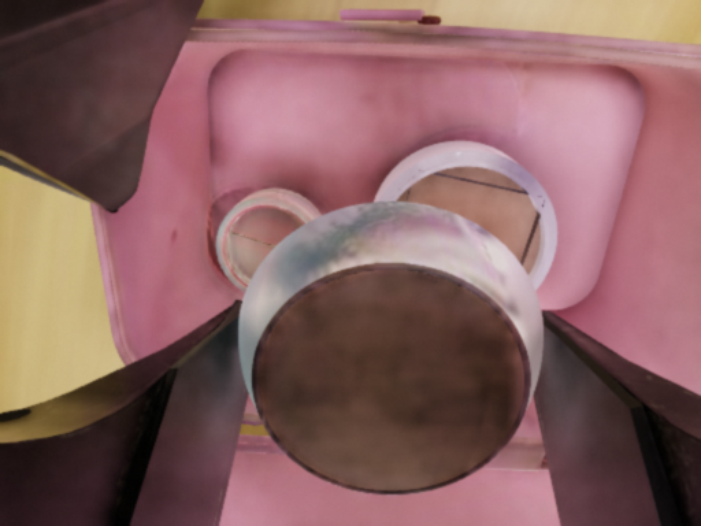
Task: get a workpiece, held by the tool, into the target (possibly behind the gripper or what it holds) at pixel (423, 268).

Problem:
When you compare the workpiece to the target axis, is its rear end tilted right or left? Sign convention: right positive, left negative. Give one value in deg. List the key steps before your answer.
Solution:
Leading end at (387, 347)
10 mm back along its center line: (388, 370)
If it were straight, that would be at (387, 370)
The difference has a component of 0.8 px right
At about 4.31 px/mm, that's 0.8 / 4.31 = 0.2 mm
Its rear end leans asin(0.2 / 10) = 1° that way, so its leading end points left
Answer: 1
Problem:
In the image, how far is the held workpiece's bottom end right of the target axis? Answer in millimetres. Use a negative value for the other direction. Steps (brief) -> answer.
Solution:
Leading end at (387, 347), target at (423, 268)
Gap along the axis ≈ 21.8 mm
Pushed straight in, it lands at (388, 307)
Its miss has a component of 37.1 px left
Scale that way ≈ 3.56 px/mm
Offset = 37.1 / 3.56 = 10.4 mm
Answer: -10.4
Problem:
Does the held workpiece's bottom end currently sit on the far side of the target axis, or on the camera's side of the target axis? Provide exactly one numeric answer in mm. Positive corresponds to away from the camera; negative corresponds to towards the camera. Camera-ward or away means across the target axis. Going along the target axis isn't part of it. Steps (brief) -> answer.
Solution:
Leading end at (387, 347), target at (423, 268)
Gap along the axis ≈ 21.8 mm
Pushed straight in, it lands at (388, 307)
Its miss has a component of 37.1 px away from the camera
Scale that way ≈ 3.21 px/mm
Offset = 37.1 / 3.21 = 11.6 mm
Answer: 11.6
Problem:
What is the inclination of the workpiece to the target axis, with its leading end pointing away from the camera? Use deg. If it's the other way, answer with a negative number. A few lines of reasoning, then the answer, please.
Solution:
Leading end at (387, 347)
10 mm back along its center line: (388, 370)
If it were straight, that would be at (387, 370)
The difference has a component of 0.4 px away from the camera
At about 3.66 px/mm, that's 0.4 / 3.66 = 0.1 mm
Its rear end leans asin(0.1 / 10) = 1° that way, so its leading end points towards the camera
Answer: -1
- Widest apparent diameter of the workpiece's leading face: 306 px
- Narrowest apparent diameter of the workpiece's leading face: 262 px
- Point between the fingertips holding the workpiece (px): (388, 303)
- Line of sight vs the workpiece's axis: 32°
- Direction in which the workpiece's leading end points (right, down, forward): [0.05, -0.39, 0.92]
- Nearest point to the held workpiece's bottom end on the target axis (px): (428, 304)
